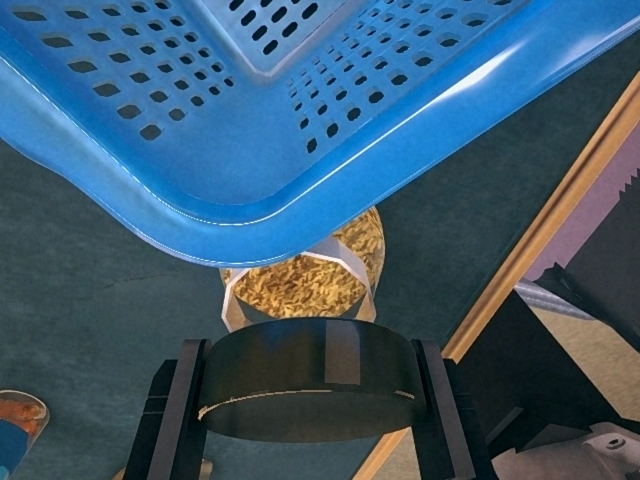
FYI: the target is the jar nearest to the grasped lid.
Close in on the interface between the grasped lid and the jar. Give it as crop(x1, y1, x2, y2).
crop(160, 140, 500, 480)
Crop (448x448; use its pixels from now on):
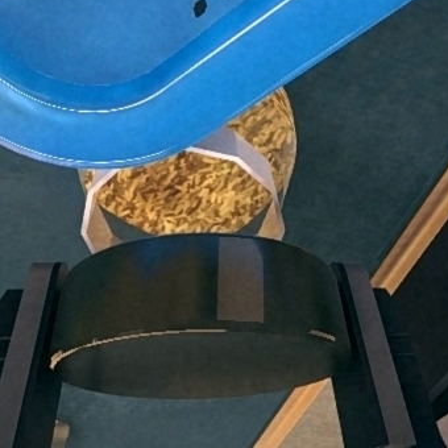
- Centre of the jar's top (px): (183, 231)
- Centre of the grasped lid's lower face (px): (200, 292)
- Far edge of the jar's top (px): (183, 300)
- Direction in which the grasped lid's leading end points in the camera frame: [-0.03, -0.77, 0.64]
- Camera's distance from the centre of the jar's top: 13.0 cm
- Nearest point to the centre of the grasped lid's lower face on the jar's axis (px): (181, 293)
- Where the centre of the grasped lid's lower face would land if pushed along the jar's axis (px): (200, 230)
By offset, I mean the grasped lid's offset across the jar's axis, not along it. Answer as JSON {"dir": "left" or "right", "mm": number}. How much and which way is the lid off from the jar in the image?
{"dir": "right", "mm": 4.6}
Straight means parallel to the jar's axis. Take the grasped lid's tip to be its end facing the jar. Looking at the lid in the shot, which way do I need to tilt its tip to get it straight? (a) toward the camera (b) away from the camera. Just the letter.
b
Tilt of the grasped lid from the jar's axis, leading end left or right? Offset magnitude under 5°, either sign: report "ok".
ok
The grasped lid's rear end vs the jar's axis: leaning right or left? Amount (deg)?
Right, 1°
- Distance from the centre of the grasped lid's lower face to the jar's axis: 4.7 mm
